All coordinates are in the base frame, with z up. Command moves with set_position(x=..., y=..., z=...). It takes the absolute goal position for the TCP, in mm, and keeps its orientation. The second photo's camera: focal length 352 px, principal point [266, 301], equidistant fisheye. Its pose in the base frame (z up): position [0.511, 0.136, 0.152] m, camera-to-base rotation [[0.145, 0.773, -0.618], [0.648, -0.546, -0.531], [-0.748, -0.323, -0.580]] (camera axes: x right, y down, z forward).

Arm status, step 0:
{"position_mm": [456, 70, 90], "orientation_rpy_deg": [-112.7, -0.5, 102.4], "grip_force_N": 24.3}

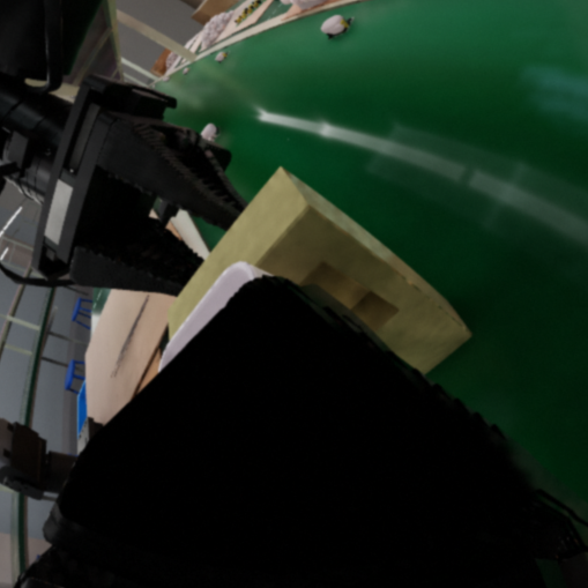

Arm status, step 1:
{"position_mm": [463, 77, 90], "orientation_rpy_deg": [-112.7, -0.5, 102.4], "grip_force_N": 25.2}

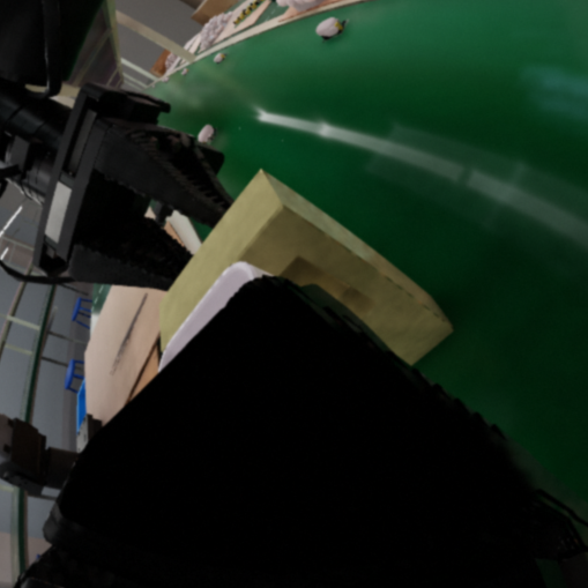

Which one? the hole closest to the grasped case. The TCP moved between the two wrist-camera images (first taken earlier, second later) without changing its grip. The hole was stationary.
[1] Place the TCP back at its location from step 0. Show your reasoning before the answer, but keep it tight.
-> Now at [463, 77, 90]
Move by [-7, -7, 0]
x: 463 - 7 = 456
y: 77 - 7 = 70
z: 90 + 0 = 90
Answer: set_position(x=456, y=70, z=90)
